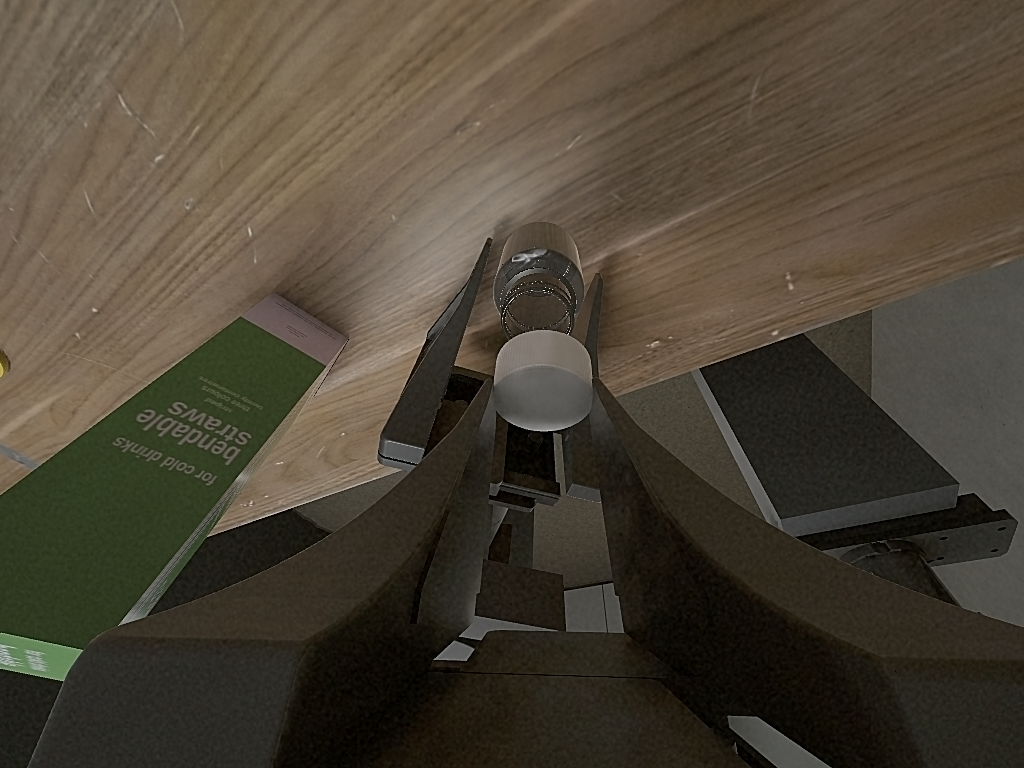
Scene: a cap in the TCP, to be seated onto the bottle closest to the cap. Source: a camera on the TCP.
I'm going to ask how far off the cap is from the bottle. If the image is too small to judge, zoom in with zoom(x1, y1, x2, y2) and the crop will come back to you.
zoom(440, 280, 610, 450)
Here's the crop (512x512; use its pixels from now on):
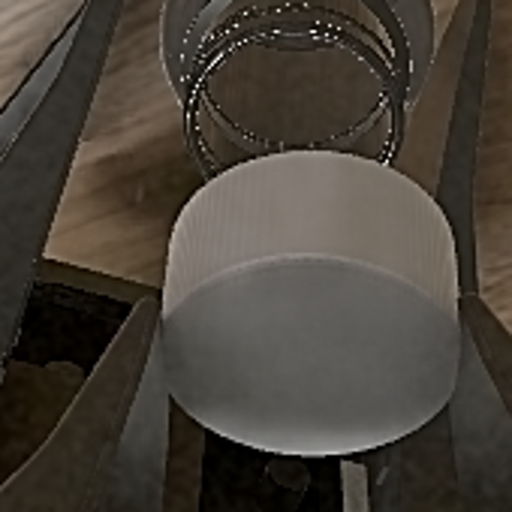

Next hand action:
Swing the cap's tail end 9° towards the camera, pivoting on its leading end. Shift the cap 3.0 mm left and 4.3 mm towards the camera. Then push it straight on.
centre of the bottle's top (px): (292, 128)
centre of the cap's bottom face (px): (310, 260)
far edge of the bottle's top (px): (290, 222)
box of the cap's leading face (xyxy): [170, 150, 454, 352]
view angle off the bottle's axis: 29°
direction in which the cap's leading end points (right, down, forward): [0.07, -0.73, 0.68]
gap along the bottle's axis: 27.7 mm
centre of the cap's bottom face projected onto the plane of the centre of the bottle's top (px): (312, 154)
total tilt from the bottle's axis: 9°
